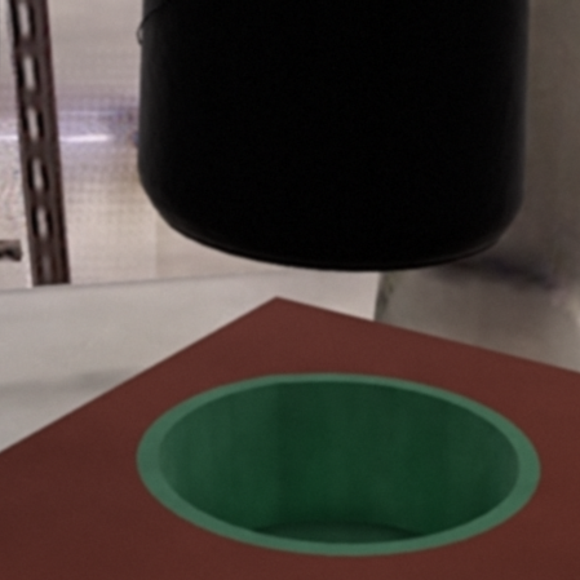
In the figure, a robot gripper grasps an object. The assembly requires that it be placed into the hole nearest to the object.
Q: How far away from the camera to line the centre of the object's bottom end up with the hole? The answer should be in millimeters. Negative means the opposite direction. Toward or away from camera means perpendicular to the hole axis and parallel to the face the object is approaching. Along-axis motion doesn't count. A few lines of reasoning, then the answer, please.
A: Bottom at (333, 213), hole at (340, 454)
Gap along the axis ≈ 31.2 mm
Pushed straight in, it lands at (330, 446)
Its miss has a component of 7.3 px further from the camera
Scale that way ≈ 3.39 px/mm
Offset = 7.3 / 3.39 = 2.2 mm
Answer: -2.2
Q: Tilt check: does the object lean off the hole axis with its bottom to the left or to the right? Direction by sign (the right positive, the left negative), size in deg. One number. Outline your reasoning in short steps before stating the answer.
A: Bottom at (333, 213)
20 mm back along its center line: (338, 39)
If it were straight, that would be at (335, 38)
The difference has a component of 3.1 px to the right
At about 8.86 px/mm, that's 3.1 / 8.86 = 0.3 mm
Its upper end leans asin(0.3 / 20) = 1° that way, so its bottom points to the left
Answer: -1
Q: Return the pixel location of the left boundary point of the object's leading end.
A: (150, 200)
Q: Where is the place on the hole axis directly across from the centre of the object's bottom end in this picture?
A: (344, 219)
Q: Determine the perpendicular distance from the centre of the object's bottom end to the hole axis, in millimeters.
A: 2.6
